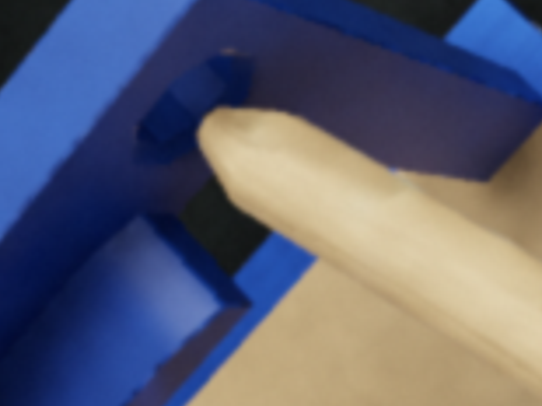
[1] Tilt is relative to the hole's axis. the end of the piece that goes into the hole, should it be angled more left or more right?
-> right
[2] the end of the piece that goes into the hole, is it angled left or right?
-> left
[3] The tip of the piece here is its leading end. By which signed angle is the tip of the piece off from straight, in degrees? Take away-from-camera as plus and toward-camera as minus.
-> +9.9°
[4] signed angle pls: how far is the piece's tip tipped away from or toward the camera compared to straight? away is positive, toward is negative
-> +9.9°
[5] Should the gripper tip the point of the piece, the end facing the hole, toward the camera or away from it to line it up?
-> Toward the camera
